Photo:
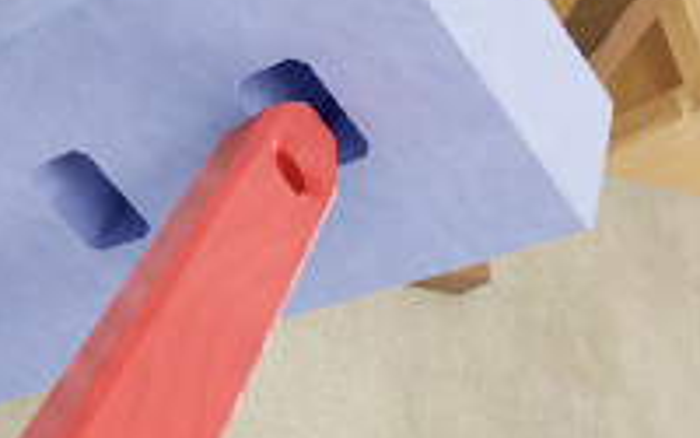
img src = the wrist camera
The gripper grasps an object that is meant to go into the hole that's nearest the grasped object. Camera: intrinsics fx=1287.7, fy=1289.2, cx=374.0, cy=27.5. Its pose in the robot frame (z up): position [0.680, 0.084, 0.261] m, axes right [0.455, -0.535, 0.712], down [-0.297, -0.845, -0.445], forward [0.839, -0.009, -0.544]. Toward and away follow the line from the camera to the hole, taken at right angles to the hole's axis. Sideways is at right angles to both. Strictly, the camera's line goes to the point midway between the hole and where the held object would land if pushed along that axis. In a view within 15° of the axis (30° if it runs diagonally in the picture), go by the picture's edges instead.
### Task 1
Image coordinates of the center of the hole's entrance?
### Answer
[300, 119]

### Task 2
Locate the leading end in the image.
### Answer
[296, 134]

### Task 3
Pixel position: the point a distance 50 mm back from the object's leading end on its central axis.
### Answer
[200, 306]

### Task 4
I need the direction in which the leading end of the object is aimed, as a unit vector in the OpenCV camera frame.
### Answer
[0.20, -0.37, 0.91]

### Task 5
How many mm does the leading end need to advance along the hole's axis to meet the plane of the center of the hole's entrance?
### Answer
2 mm

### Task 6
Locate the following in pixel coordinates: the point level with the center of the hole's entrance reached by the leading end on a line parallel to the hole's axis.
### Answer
[299, 128]

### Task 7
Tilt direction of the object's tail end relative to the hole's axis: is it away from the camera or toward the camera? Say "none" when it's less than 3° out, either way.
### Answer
Toward

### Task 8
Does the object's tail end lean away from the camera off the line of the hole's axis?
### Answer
No

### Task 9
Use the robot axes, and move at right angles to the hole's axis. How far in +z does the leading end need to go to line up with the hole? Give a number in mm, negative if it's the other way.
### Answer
2

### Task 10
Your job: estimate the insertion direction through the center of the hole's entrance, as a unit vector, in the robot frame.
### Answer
[0.94, 0.34, 0.00]

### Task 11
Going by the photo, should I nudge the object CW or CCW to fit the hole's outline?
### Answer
Nudge it 5° CW.

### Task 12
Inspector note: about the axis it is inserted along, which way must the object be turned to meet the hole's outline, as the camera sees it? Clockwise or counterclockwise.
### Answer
clockwise

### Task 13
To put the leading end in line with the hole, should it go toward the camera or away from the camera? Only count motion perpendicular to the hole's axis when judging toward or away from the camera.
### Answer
Toward

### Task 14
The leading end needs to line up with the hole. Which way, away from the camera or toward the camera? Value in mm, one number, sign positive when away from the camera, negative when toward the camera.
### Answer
-2

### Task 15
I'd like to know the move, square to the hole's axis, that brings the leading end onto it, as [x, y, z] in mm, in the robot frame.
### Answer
[-0.5, 1.3, 1.6]

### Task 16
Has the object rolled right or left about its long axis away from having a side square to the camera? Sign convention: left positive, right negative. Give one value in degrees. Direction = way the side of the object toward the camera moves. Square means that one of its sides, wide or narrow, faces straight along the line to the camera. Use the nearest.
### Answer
-26

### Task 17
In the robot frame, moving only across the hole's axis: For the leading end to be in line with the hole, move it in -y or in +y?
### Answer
+y
